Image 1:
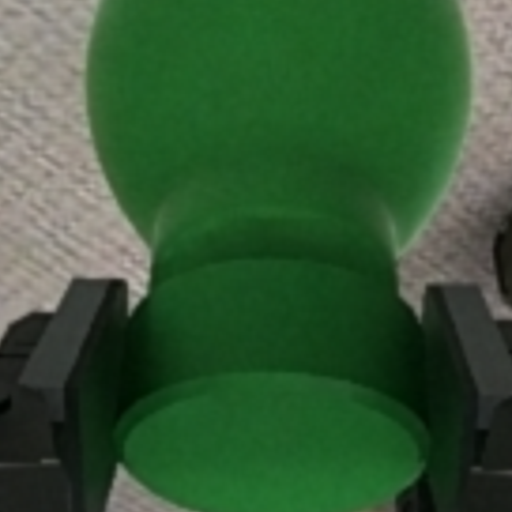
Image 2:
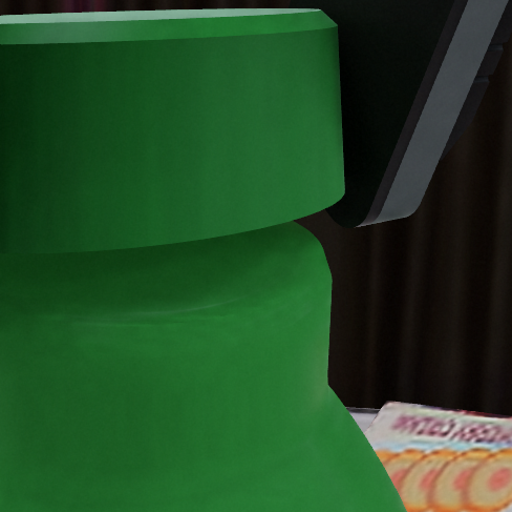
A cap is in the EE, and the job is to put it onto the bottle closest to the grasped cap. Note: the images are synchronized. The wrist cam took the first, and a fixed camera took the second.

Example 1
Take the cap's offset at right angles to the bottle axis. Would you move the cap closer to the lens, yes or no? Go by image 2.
Yes
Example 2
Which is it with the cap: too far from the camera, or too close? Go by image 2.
Too far from the camera, 2.8 mm.
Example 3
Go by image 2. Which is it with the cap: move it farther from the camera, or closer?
Move it closer to the camera, 2.8 mm.
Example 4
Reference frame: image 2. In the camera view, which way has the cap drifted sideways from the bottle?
To the left
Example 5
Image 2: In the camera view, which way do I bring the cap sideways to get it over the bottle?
To the right
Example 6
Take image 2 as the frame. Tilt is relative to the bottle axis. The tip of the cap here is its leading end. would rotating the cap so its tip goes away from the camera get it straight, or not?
yes
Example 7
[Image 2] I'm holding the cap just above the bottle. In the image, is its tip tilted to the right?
Yes
